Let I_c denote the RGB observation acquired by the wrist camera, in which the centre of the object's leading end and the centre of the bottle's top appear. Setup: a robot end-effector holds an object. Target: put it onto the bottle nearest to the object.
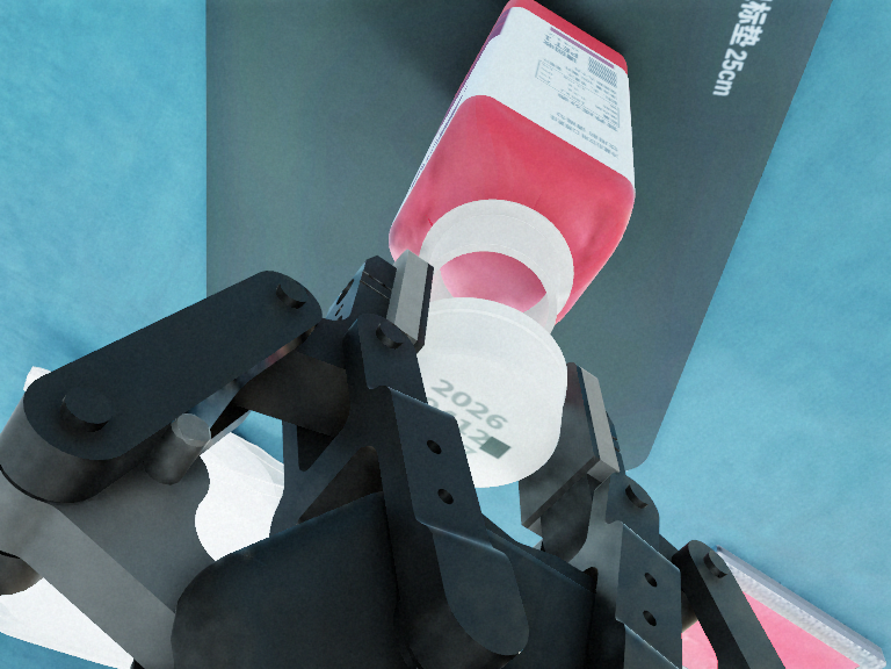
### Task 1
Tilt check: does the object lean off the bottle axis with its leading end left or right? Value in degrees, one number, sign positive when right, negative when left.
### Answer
0

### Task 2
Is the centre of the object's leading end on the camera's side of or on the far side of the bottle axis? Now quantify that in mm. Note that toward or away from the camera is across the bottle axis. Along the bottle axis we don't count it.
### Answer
0.1 mm to the far side

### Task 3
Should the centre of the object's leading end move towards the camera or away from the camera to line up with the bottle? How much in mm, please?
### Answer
0.1 mm towards

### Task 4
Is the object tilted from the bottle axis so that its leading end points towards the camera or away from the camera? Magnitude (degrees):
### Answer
7° towards
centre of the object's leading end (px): [474, 370]
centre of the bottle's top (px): [486, 306]
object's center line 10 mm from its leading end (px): [466, 402]
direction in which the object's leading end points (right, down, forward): [0.18, -0.64, 0.75]
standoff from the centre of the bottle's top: 26.1 mm
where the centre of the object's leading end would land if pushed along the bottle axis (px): [487, 307]
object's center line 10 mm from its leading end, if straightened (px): [467, 398]
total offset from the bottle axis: 0.3 mm
